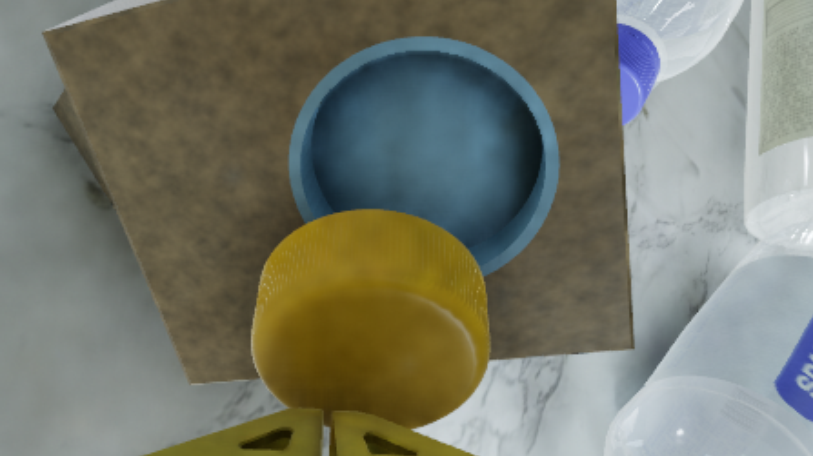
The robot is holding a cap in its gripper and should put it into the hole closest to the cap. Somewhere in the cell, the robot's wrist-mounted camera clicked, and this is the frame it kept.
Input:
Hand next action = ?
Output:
Tilt the cap's tail end 8° left and 9° toward the camera, pivoting on its leading end. Move the cap 2.1 mm right and 14.9 mm toward the camera. Then guide it straight in.
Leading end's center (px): (370, 300)
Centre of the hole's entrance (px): (418, 174)
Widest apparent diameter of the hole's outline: 245 px
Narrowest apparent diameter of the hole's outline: 228 px
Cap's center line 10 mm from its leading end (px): (368, 353)
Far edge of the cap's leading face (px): (350, 373)
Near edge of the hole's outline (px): (449, 53)
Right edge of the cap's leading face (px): (481, 316)
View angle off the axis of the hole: 23°
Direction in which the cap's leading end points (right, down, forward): [0.09, -0.67, 0.74]
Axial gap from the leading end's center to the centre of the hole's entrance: 10.1 mm
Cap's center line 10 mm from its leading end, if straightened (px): (359, 342)
